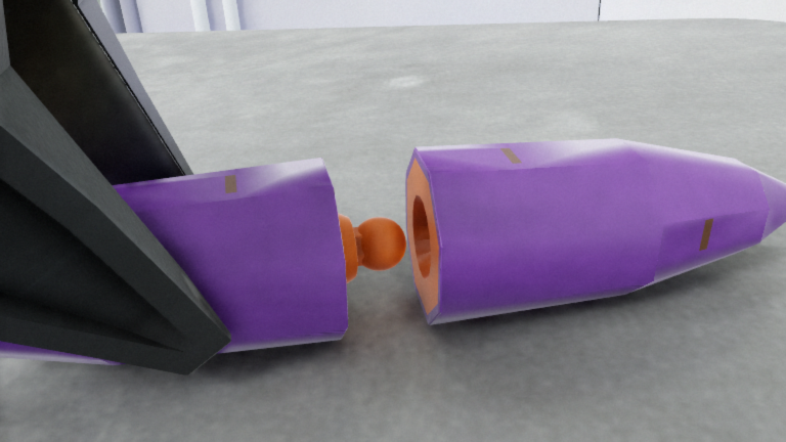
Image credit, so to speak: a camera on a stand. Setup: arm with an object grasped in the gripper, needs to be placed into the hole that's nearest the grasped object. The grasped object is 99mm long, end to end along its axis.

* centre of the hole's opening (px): (421, 237)
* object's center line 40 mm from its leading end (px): (203, 265)
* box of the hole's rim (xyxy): [413, 197, 430, 277]
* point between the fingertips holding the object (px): (211, 304)
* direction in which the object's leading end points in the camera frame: [0.97, -0.11, 0.20]
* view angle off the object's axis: 78 deg
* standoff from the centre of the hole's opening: 3.4 mm
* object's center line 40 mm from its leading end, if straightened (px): (204, 262)
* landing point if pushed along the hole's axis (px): (421, 238)

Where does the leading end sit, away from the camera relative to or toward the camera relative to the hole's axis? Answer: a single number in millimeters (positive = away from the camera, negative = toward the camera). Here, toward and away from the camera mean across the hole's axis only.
0.2

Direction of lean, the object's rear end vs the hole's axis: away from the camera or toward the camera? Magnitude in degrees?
toward, 3 deg

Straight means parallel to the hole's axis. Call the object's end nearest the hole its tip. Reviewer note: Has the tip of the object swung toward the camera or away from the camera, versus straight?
The tip has swung 3° away from the camera.

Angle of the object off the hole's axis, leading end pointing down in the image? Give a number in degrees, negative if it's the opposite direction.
-1
